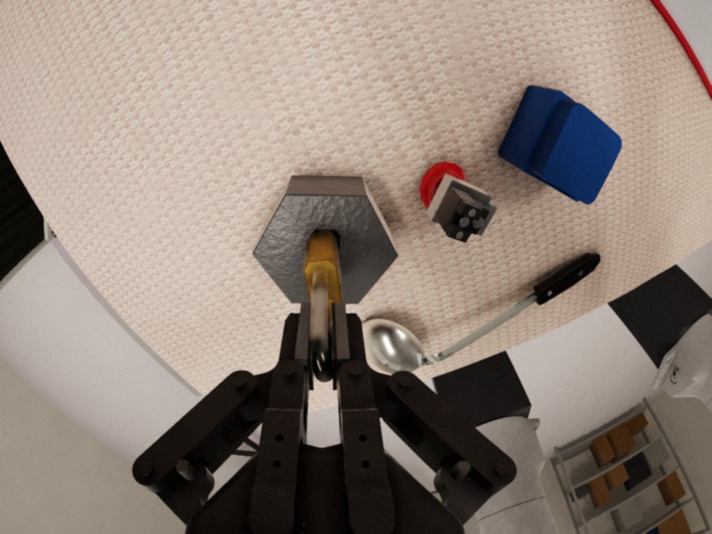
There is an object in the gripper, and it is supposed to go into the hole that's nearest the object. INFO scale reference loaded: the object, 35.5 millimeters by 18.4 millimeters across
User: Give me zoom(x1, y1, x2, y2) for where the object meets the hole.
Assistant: zoom(230, 180, 490, 440)
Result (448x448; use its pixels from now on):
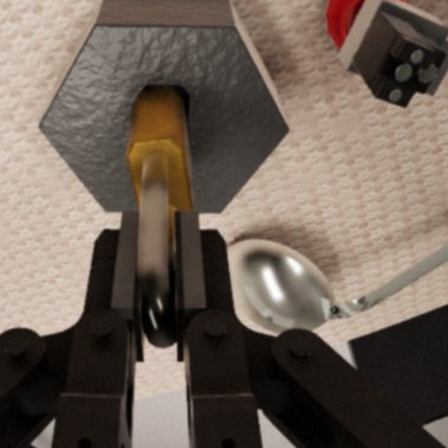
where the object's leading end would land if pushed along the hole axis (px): (162, 125)

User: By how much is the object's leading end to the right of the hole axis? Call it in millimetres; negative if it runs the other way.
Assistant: -0.5
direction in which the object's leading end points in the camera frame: [-0.07, -0.57, 0.82]

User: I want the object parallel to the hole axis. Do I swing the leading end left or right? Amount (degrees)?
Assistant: right, 0.3°

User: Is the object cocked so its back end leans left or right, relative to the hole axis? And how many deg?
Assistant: right, 0.3°
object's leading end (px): (162, 131)

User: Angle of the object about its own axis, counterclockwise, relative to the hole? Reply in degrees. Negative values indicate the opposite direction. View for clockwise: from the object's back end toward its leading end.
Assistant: +8.5
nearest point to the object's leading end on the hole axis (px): (163, 134)

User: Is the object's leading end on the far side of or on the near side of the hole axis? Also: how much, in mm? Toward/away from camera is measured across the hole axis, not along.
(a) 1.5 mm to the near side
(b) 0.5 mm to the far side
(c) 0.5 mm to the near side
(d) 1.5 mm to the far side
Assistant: a

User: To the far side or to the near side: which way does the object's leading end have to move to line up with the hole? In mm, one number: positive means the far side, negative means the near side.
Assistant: +1.5
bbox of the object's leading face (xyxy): [132, 88, 190, 170]
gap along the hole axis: 3.7 mm
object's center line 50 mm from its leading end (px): (160, 224)

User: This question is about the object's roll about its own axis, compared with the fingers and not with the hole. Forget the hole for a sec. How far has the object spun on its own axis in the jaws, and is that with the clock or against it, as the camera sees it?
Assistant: 8.1 degrees against the clock

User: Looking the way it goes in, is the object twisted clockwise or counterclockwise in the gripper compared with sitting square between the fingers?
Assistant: It's twisted counterclockwise in the gripper.
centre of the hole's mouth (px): (163, 129)

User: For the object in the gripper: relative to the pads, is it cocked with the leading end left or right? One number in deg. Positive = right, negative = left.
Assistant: -0.3
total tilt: 1.0°
